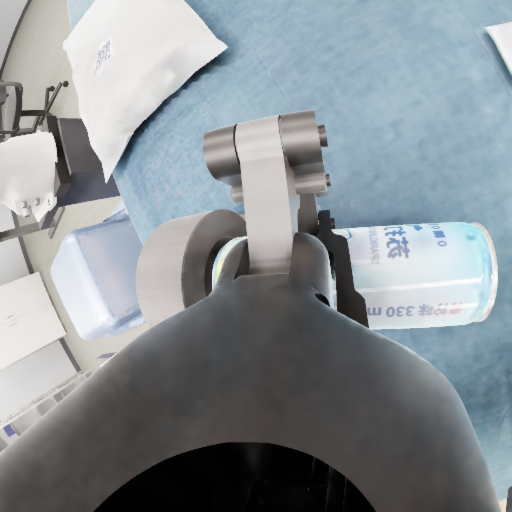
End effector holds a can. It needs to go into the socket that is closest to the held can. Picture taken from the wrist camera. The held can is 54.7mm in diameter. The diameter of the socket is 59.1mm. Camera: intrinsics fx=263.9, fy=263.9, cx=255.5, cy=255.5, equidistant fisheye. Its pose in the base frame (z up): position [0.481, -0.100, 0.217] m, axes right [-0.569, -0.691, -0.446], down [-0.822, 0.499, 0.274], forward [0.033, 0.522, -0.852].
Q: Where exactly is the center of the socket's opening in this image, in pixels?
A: (233, 281)
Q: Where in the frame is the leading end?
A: (232, 281)
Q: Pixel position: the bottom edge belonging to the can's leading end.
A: (232, 319)
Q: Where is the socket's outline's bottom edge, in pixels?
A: (234, 325)
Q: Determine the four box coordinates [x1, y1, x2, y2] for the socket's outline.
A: [204, 236, 255, 326]
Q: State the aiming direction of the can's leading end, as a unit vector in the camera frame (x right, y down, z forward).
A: [-0.91, 0.05, 0.40]
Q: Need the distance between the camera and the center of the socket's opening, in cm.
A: 17.3 cm
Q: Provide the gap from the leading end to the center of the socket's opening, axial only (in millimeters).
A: 2.4
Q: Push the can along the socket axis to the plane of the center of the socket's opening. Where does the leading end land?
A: (229, 281)
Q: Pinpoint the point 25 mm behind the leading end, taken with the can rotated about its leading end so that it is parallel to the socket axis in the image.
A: (267, 280)
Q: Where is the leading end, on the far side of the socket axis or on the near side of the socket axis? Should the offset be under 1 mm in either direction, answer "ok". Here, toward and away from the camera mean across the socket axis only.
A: near side
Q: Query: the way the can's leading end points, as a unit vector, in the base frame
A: [0.49, 0.87, 0.08]
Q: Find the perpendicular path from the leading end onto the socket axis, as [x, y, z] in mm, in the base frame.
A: [-1.5, 0.8, -4.8]
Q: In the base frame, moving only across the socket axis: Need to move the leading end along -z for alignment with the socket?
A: yes
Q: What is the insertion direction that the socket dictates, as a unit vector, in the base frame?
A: [0.46, 0.89, 0.00]
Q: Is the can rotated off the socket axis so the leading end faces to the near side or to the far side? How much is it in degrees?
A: 5 degrees to the near side
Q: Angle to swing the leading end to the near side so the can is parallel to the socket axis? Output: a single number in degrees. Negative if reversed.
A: -5
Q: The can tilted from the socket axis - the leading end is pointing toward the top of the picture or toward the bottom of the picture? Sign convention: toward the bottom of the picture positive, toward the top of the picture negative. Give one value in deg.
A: -1
